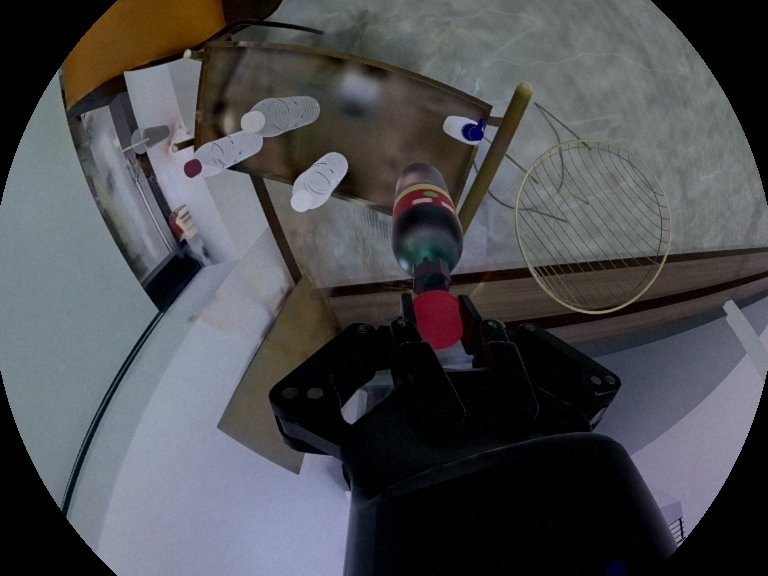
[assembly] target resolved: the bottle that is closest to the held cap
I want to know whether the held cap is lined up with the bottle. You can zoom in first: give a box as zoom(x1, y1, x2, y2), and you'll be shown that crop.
zoom(400, 250, 500, 350)
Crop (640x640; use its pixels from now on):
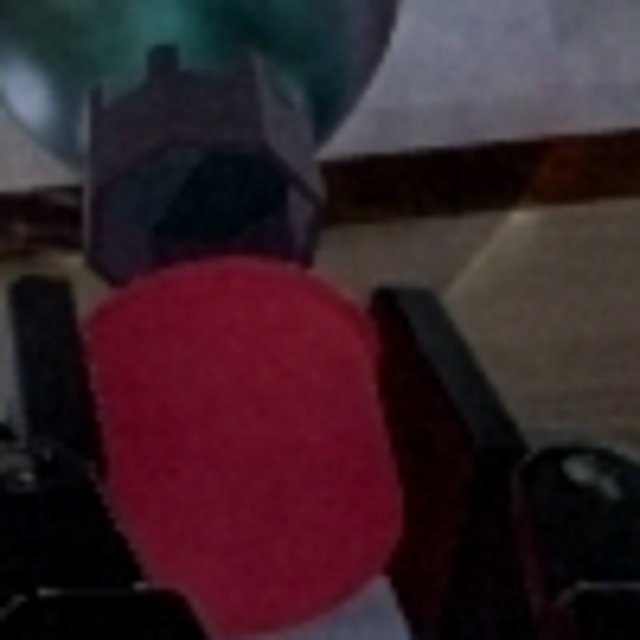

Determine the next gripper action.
Swing the held cap's rear end 2° left, pivoting on its leading end. Shift the held cap 4.9 mm closer to the camera. Then slide it straight on.
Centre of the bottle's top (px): (203, 234)
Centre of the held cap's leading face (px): (218, 384)
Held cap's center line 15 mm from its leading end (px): (235, 497)
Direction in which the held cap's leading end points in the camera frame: [0.03, -0.63, 0.77]
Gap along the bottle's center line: 17.1 mm
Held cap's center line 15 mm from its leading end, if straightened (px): (229, 498)
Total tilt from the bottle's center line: 2°
